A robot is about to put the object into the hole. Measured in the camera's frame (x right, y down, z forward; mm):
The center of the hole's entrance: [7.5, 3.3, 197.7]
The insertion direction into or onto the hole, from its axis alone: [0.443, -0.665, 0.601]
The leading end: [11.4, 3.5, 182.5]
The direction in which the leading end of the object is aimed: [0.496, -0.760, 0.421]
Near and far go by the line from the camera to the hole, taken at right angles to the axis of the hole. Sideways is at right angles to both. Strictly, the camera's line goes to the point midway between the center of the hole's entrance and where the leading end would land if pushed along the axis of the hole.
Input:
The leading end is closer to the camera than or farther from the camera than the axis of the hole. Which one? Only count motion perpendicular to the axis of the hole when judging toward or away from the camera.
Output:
Closer
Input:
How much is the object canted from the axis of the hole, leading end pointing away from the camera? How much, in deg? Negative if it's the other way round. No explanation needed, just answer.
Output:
-12.0
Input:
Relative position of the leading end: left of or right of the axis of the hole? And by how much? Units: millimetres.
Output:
Right, 4.2 mm
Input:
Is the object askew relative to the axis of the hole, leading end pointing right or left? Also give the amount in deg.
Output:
Right, 0.3°
